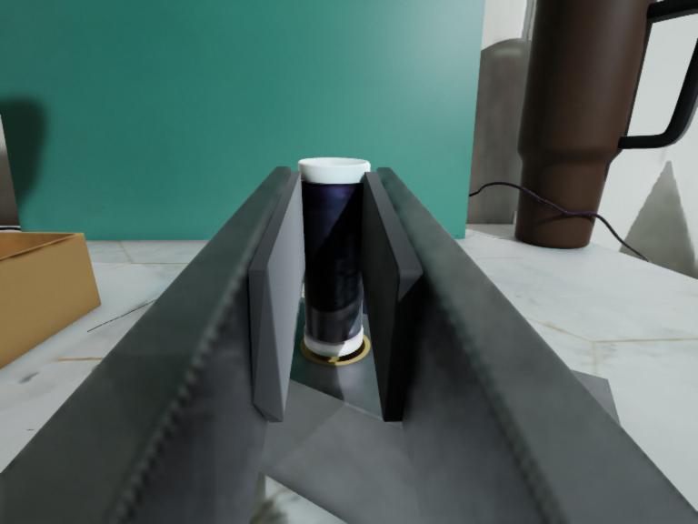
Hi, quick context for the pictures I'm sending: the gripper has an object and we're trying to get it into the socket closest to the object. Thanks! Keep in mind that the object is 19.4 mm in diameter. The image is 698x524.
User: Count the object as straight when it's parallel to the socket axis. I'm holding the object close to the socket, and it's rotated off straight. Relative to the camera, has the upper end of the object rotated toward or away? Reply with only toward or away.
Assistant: toward
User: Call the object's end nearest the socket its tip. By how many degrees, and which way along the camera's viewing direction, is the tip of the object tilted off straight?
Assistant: 4° away from the camera
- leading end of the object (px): (333,339)
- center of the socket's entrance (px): (335,343)
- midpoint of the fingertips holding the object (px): (333,222)
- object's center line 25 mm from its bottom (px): (333,270)
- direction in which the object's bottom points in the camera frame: [-0.02, 0.92, 0.39]
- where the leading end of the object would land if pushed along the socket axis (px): (333,344)
